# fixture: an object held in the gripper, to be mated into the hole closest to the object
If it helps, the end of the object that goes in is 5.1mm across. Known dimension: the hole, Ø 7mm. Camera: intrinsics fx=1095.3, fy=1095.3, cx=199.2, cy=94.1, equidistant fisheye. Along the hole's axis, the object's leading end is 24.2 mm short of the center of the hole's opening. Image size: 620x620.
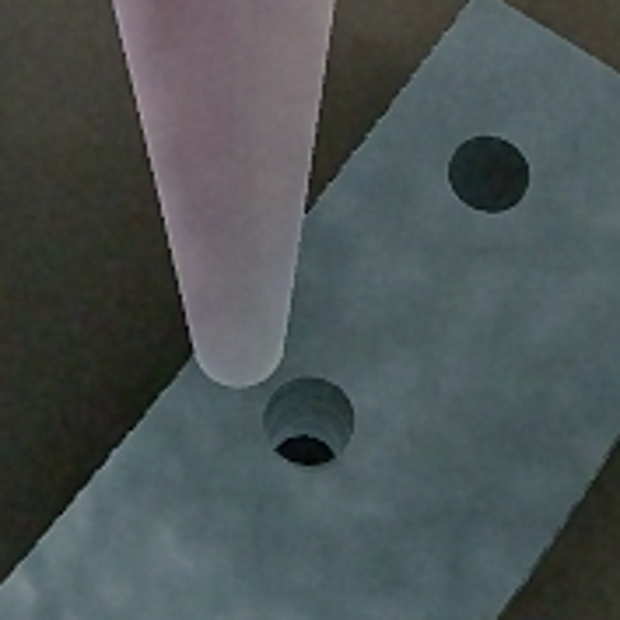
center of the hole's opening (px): (309, 420)
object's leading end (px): (239, 352)
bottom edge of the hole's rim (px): (310, 465)
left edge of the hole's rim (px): (263, 422)
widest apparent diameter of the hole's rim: 92 px
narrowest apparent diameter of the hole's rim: 88 px
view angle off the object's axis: 13°
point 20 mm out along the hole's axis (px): (317, 357)
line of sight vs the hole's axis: 11°
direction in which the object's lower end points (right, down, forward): [0.04, 0.45, 0.89]
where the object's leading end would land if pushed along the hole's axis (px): (250, 429)
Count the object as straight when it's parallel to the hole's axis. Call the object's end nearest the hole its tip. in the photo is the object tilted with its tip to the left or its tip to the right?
left
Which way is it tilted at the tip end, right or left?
left
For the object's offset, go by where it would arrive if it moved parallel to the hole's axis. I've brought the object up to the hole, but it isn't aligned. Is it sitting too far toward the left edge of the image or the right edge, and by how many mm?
The left edge, 4.5 mm
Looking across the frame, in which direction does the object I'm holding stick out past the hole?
To the left.
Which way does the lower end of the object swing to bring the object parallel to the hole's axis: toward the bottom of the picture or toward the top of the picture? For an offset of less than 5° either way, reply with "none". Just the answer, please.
none
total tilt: 2°
